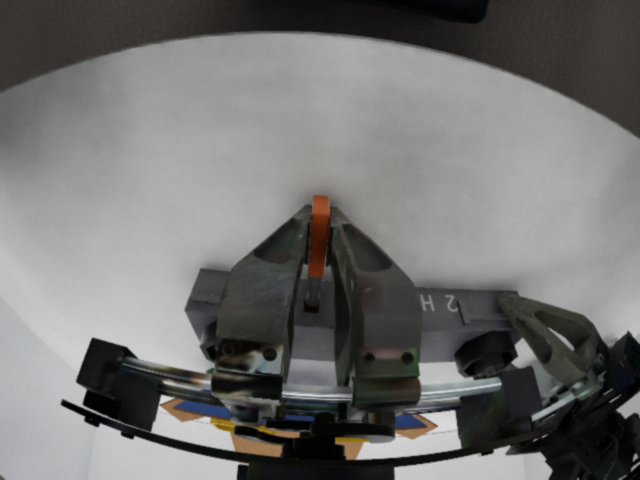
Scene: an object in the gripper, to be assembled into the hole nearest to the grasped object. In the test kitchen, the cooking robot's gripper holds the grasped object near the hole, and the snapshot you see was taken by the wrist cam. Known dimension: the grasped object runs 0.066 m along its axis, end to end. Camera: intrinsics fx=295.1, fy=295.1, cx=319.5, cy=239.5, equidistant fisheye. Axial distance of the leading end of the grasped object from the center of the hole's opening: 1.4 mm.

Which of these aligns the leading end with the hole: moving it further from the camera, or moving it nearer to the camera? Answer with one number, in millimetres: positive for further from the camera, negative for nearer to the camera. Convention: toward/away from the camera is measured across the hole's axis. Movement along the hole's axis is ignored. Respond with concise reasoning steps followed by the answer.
Leading end at (312, 302), hole at (311, 306)
Gap along the axis ≈ 1.4 mm
Pushed straight in, it lands at (312, 304)
Its miss has a component of 2.3 px further from the camera
Scale that way ≈ 1.34 px/mm
Offset = 2.3 / 1.34 = 1.7 mm
=> -1.7
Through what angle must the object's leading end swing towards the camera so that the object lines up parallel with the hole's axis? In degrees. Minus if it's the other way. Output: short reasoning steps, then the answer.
If it were straight, the object would be seen about 36° from end-on
It's seen about 44° from end-on
Its tail end leans 44 - 36 = 8° further from the camera, so its leading end points nearer to the camera
=> -8
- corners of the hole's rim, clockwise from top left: (304, 299), (319, 300), (319, 313), (303, 312)
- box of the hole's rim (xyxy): [303, 299, 319, 313]
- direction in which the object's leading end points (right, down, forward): [-0.07, 0.83, 0.55]
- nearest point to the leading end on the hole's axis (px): (311, 304)
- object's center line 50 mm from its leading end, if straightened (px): (320, 240)
